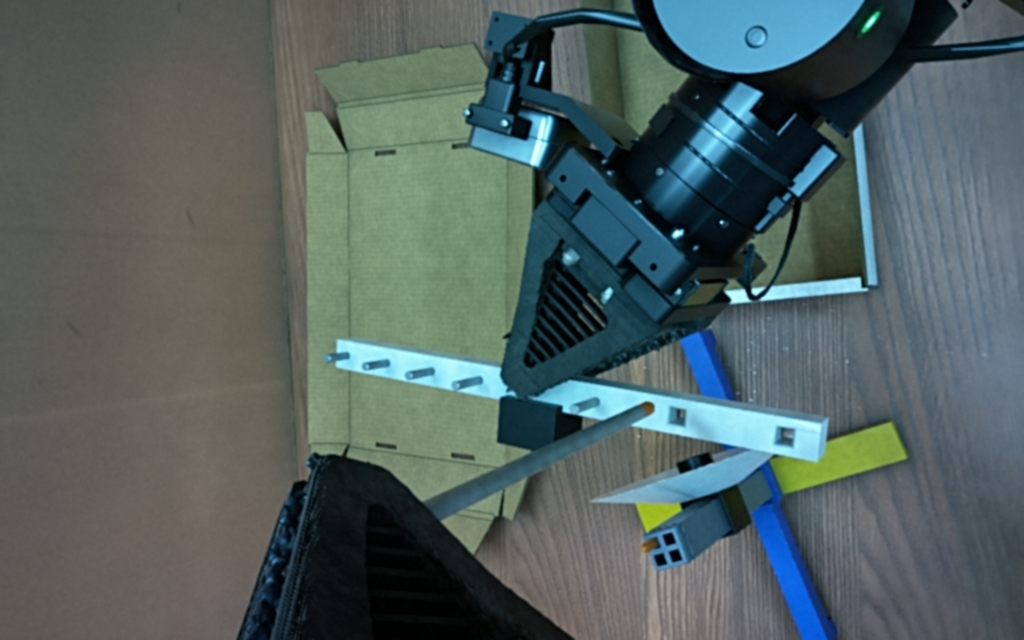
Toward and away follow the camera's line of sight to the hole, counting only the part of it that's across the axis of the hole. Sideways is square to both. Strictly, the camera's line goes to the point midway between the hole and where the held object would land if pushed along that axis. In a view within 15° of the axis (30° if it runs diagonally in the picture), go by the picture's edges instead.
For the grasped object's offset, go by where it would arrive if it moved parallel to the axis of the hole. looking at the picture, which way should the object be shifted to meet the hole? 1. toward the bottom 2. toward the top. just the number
1

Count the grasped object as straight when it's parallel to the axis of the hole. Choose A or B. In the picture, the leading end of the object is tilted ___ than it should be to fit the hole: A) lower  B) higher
B
